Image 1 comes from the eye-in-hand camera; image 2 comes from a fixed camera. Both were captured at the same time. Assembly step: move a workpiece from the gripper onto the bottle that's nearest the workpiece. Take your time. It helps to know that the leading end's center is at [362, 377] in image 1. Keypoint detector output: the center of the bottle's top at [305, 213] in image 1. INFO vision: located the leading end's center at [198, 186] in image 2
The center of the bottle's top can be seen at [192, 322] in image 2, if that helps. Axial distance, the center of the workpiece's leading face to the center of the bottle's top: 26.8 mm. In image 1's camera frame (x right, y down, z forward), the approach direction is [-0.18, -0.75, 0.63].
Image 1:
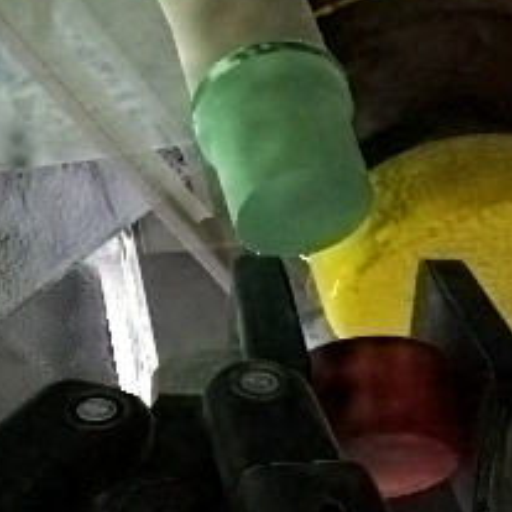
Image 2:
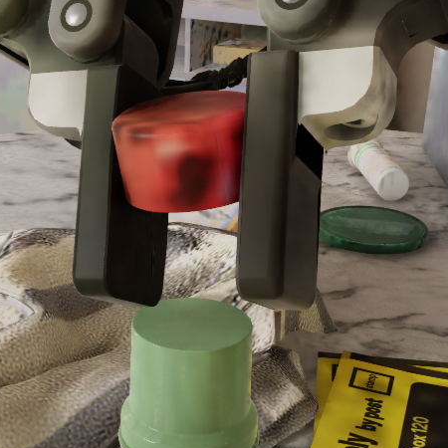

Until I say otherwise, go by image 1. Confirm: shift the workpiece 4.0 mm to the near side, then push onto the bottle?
Not yet. Swing the workpiece's tail end 9 degrees right, pivoting on its leading end. Then make that move, and slide it straight on.
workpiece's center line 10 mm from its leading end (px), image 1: [371, 444]
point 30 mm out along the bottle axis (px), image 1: [361, 384]
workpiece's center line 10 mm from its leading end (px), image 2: [190, 127]
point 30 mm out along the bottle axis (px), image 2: [197, 160]
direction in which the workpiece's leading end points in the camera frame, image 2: [0.13, 0.91, 0.40]
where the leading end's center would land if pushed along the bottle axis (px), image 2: [193, 332]
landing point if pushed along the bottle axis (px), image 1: [312, 228]
